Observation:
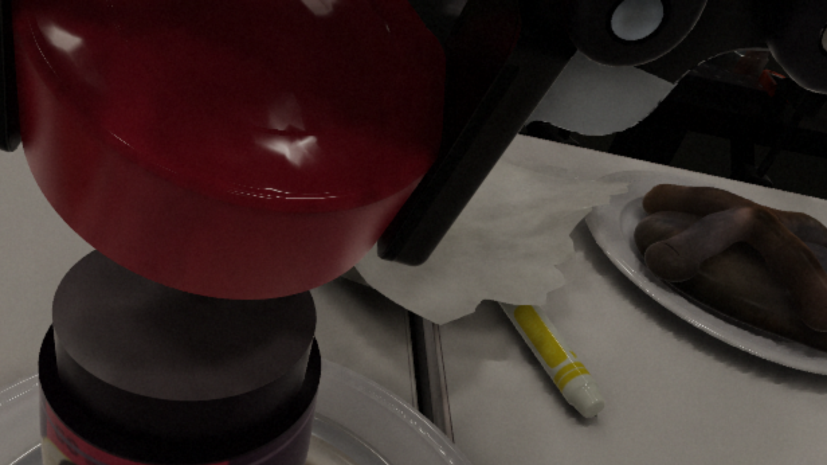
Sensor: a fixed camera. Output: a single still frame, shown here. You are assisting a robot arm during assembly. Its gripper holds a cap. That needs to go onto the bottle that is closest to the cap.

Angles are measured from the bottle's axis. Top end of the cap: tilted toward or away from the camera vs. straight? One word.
toward

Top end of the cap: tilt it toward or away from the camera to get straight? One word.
away

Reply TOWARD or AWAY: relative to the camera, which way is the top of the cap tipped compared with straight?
TOWARD

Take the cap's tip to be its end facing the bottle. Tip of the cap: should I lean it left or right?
Right.

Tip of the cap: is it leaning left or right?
Left.

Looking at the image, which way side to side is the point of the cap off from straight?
Left

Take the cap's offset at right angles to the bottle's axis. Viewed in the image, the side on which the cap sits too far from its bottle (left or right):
Right

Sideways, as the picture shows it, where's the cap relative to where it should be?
Too far right

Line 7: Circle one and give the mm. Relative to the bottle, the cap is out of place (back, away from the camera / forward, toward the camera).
Forward, toward the camera, 2.1 mm

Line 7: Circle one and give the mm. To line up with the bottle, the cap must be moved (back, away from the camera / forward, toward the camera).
Back, away from the camera, 2.1 mm
